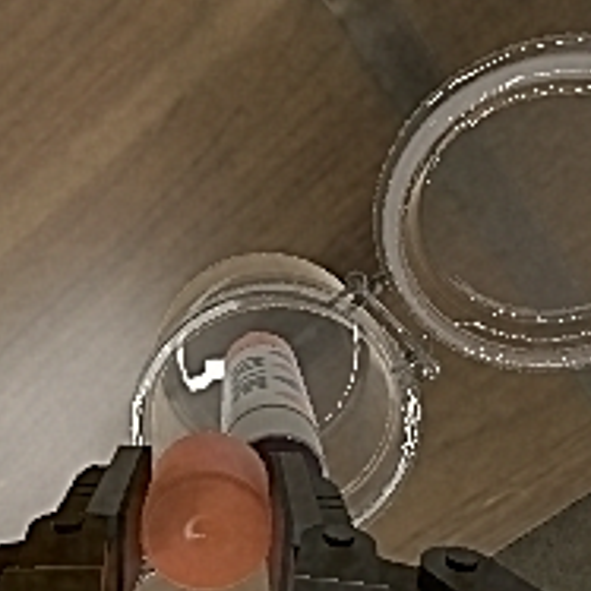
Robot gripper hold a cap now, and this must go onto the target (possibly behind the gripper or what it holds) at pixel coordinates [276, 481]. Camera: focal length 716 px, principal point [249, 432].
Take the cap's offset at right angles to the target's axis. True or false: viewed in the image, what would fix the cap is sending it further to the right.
True
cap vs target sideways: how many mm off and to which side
15.7 mm, left
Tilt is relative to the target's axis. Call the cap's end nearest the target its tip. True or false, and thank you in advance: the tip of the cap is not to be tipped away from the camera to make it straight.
True
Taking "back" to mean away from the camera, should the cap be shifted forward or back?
back
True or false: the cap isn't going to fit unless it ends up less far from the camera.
False
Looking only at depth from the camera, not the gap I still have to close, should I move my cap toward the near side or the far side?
Toward the far side.
